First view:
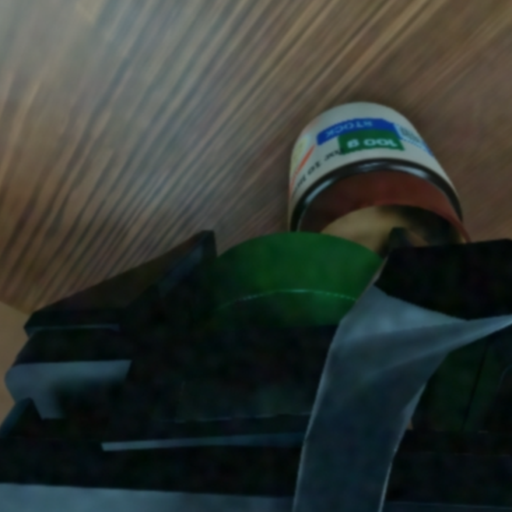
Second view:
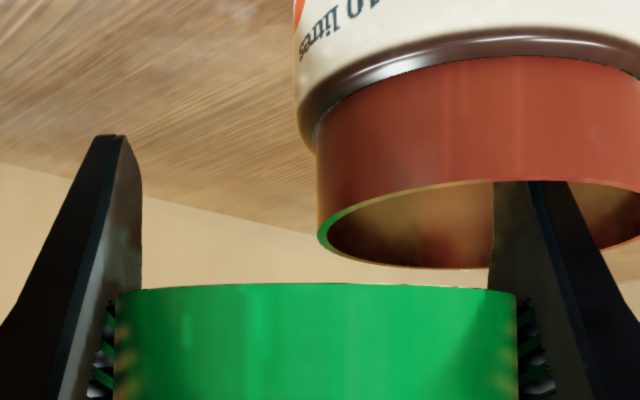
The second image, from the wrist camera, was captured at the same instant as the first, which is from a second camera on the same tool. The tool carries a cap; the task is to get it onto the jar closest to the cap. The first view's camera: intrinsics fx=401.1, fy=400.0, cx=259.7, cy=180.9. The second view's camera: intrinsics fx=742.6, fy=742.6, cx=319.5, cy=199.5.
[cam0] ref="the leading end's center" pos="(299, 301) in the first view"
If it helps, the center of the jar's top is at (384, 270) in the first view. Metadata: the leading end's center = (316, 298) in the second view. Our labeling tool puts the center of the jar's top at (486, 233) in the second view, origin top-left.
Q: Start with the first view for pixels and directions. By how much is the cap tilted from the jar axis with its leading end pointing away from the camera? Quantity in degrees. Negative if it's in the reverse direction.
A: -7

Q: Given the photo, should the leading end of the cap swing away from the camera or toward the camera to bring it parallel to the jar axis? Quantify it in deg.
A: away, 7°

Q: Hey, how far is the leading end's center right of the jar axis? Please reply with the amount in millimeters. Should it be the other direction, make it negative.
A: -30.0

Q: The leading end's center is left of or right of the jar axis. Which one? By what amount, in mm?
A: left, 30.0 mm

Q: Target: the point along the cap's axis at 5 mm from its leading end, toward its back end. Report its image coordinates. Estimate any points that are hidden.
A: (299, 314)

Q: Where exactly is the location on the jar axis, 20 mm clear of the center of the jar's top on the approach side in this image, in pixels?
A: (396, 316)

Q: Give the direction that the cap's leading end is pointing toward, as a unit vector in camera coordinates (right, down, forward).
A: [0.07, -0.62, 0.78]

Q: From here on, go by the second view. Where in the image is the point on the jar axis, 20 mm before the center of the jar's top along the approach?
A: (496, 350)

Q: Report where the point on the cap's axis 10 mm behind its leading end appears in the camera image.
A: (316, 357)

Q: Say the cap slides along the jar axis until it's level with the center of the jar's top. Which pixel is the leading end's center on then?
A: (315, 240)

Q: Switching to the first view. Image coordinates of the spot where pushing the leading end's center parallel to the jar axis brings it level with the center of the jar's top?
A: (298, 279)
